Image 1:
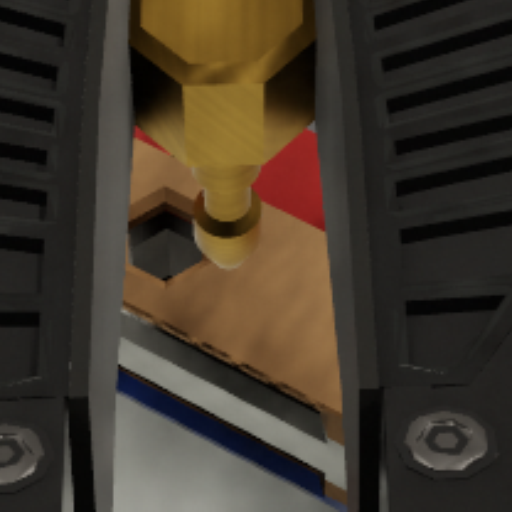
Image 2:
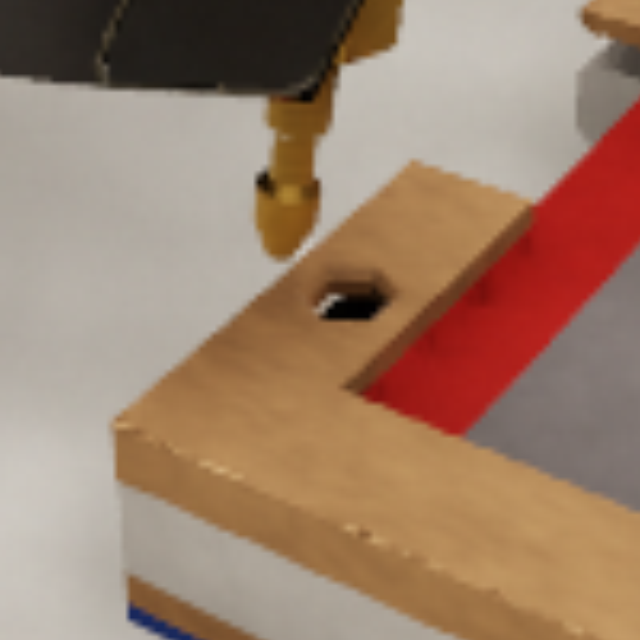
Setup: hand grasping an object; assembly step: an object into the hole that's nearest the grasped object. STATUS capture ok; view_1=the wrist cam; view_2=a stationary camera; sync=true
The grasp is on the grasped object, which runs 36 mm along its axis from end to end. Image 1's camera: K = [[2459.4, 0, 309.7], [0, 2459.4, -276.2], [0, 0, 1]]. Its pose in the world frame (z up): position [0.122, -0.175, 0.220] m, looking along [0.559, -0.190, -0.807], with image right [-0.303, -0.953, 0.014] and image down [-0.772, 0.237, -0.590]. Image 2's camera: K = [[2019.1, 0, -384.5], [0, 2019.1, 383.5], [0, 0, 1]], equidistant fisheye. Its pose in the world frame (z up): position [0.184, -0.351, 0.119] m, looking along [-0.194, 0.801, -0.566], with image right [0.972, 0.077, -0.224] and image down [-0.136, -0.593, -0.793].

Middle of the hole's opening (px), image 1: [164, 236]
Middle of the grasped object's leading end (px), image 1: [228, 258]
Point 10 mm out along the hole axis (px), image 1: [161, 189]
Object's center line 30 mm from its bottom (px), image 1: [223, 49]
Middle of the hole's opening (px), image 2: [348, 293]
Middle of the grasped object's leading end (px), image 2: [279, 255]
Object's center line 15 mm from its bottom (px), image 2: [298, 114]
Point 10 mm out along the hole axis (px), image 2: [346, 204]
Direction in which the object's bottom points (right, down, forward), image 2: [0.07, 0.78, 0.62]
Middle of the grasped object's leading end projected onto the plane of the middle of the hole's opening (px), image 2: [282, 328]
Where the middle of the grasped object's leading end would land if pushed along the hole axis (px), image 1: [230, 295]
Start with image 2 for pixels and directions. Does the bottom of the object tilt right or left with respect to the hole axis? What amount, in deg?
Left, 9°
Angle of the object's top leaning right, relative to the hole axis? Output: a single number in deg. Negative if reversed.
9
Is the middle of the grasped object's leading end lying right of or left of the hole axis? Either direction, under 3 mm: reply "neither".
Left
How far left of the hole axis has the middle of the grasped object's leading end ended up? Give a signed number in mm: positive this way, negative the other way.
6
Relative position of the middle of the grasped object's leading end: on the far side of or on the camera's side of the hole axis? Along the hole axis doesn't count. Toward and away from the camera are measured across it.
Camera's side
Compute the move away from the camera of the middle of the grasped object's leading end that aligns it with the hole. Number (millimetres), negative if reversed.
5
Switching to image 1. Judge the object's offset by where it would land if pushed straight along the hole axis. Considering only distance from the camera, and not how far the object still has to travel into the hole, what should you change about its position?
Move it farther from the camera
